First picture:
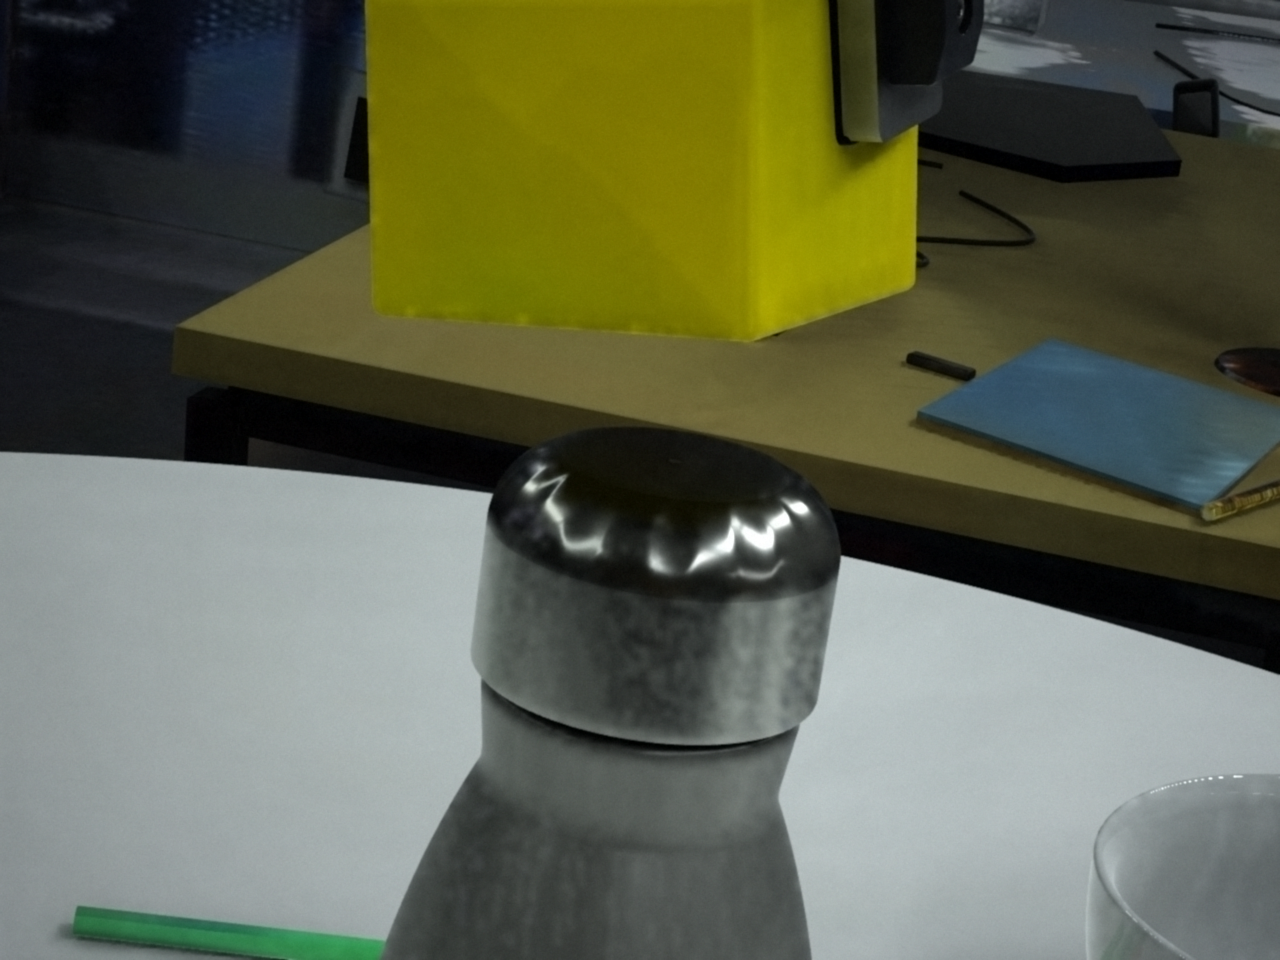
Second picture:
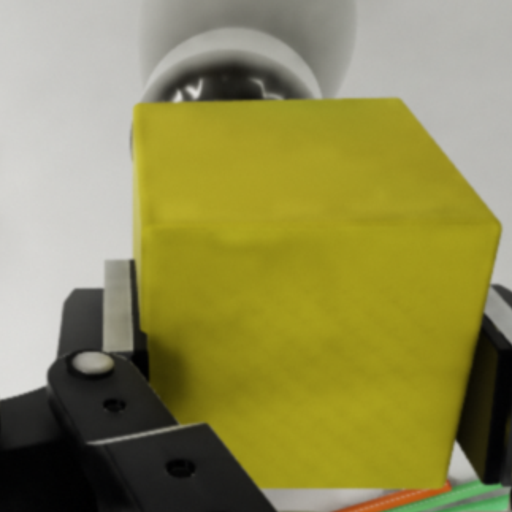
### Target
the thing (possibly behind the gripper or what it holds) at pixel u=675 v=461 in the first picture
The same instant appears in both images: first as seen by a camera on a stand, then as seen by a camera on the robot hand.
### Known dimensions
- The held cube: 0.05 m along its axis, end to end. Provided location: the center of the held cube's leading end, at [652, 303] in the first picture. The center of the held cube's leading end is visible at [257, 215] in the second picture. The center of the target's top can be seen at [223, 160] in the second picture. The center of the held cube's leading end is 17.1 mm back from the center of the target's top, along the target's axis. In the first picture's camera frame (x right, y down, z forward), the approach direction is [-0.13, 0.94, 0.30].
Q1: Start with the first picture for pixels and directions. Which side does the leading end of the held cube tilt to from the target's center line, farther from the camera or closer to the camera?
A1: Closer
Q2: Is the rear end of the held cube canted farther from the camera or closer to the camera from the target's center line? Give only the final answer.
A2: Farther
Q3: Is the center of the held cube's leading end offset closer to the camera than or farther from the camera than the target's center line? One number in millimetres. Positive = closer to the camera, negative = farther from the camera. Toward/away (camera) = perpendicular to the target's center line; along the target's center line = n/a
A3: -7
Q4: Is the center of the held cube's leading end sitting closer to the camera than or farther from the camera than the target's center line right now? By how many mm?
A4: Farther, 7 mm
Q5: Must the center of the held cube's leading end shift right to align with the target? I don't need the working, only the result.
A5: Yes
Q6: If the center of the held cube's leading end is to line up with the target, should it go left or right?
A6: Right
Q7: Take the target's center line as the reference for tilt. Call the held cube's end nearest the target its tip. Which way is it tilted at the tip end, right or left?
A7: right
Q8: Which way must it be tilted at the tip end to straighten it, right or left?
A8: left
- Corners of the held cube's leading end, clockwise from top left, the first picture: [368, 317], [568, 269], [919, 290], [754, 344]
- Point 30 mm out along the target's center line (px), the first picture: [710, 216]
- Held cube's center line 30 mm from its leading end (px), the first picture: [651, 50]
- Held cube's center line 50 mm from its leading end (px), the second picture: [305, 369]
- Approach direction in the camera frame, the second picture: [0.21, -0.45, 0.87]
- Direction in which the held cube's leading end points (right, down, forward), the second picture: [0.04, -0.48, 0.88]
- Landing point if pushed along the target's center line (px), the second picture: [259, 181]
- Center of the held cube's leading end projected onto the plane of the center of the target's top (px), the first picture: [633, 437]
